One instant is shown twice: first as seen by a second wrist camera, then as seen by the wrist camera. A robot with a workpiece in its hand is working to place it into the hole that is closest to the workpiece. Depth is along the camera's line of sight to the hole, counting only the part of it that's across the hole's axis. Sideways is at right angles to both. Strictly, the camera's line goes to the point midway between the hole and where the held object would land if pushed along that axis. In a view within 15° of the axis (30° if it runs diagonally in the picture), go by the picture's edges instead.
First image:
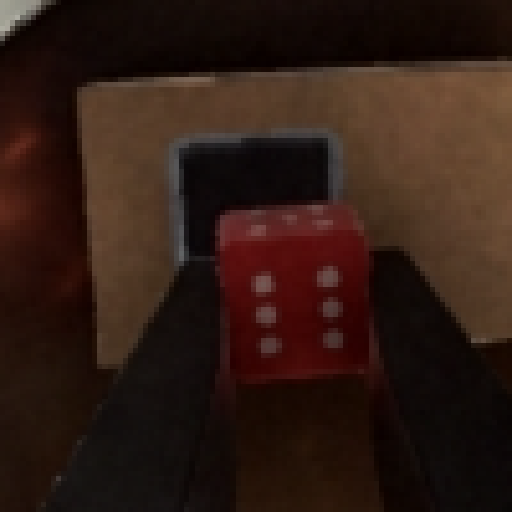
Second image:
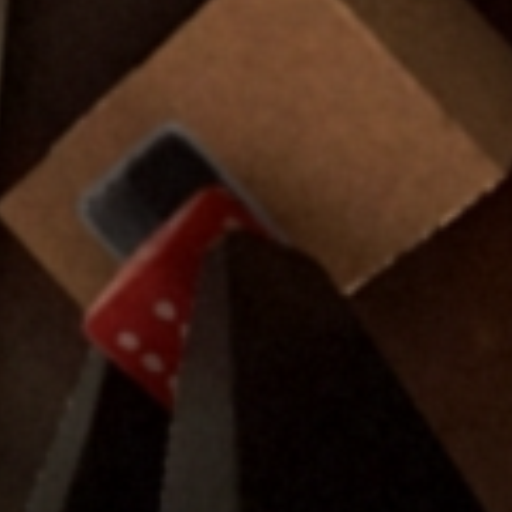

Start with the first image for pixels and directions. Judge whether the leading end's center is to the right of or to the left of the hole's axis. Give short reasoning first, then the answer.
Leading end at (290, 269), hole at (258, 219)
Gap along the axis ≈ 1.7 mm
Pushed straight in, it lands at (289, 266)
Its miss has a component of 31.4 px to the right
Scale that way ≈ 9.53 px/mm
Offset = 31.4 / 9.53 = 3.3 mm
Answer: Right
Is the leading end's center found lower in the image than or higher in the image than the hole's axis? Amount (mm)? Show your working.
Leading end at (290, 269), hole at (258, 219)
Gap along the axis ≈ 1.7 mm
Pushed straight in, it lands at (289, 266)
Its miss has a component of 47.0 px toward the bottom of the picture
Scale that way ≈ 9.38 px/mm
Offset = 47.0 / 9.38 = 5.0 mm
Answer: 5.0 mm lower
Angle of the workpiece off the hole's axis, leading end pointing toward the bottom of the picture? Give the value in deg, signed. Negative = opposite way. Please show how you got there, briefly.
Leading end at (290, 269)
10 mm back along its center line: (296, 298)
If it were straight, that would be at (295, 290)
The difference has a component of 8.3 px toward the bottom of the picture
At about 10.19 px/mm, that's 8.3 / 10.19 = 0.8 mm
Its tail end leans asin(0.8 / 10) = 5° that way, so its leading end points toward the top of the picture
Answer: -5
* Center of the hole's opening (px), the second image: (181, 230)
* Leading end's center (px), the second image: (228, 262)
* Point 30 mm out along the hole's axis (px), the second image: (19, 398)
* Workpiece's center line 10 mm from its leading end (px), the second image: (188, 322)
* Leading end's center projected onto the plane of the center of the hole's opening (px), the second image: (235, 253)
